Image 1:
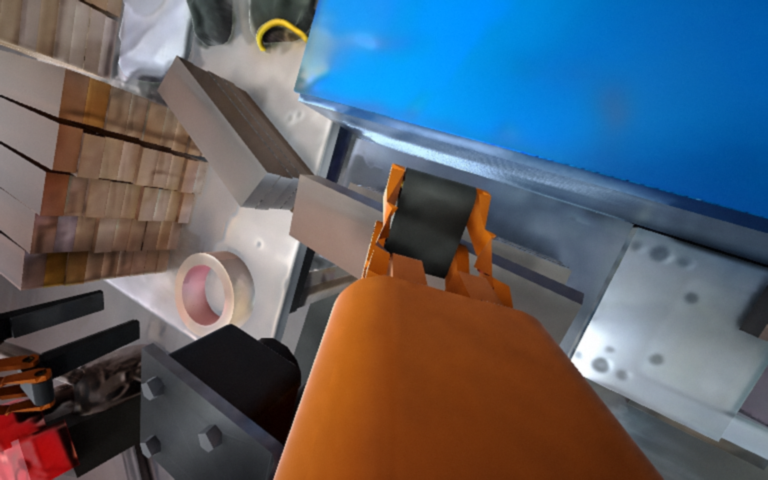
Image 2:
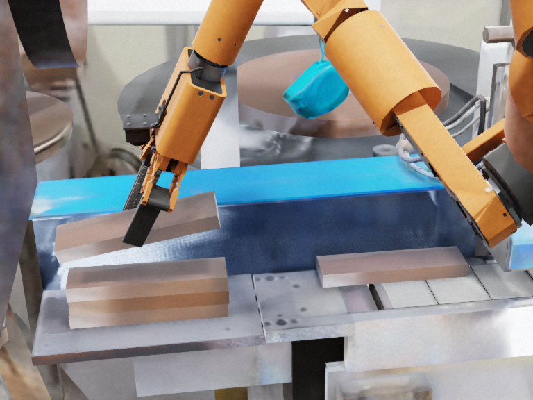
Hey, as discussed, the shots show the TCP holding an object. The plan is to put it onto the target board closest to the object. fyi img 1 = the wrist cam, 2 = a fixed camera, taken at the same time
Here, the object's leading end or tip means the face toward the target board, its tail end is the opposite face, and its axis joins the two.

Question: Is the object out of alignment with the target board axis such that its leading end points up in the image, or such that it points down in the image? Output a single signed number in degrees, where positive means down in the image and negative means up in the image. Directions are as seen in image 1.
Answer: -5

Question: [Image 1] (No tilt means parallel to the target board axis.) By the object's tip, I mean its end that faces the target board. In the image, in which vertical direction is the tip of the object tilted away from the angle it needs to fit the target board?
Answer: Up

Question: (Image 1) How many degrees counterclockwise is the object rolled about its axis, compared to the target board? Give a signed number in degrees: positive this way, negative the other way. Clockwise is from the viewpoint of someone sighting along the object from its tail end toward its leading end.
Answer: 0

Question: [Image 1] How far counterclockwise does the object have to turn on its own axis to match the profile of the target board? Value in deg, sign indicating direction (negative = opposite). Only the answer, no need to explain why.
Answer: 0

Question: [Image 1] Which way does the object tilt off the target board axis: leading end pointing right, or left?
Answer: Right

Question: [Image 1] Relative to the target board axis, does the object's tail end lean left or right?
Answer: Left
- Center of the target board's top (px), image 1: (435, 248)
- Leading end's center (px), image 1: (407, 254)
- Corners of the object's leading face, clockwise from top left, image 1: (319, 175), (584, 293), (540, 372), (307, 232)
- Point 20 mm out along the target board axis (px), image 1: (428, 250)
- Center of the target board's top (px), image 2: (147, 272)
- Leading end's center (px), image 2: (139, 232)
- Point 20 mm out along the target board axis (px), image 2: (145, 256)
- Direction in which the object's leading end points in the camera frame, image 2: [0.17, 0.79, 0.59]
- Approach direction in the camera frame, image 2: [0.02, 0.90, 0.44]
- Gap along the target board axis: 52 mm
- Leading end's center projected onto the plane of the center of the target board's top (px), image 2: (143, 273)
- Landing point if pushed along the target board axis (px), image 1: (428, 249)

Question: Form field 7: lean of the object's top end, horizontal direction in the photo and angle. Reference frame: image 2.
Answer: Left, 11°

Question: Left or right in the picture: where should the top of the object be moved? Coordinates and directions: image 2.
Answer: Right
